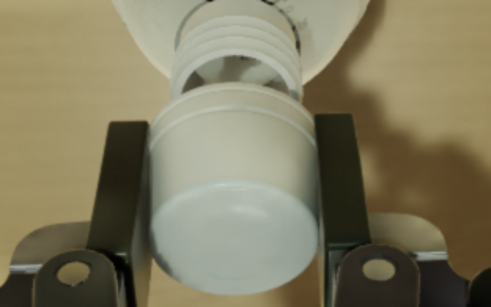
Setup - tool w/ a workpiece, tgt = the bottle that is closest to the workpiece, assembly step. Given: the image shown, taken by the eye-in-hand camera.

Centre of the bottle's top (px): [235, 102]
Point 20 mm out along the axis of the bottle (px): [233, 162]
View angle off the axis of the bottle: 33°
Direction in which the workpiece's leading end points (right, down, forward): [-0.03, -0.68, 0.74]
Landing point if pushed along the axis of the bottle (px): [235, 103]
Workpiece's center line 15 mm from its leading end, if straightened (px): [232, 198]
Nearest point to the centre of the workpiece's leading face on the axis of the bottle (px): [234, 147]
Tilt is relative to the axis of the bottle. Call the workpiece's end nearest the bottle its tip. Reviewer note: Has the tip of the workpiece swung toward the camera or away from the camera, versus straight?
The tip has swung 8° toward the camera.
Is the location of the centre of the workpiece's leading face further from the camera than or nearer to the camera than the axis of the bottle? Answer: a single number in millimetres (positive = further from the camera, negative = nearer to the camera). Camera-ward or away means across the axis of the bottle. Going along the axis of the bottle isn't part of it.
0
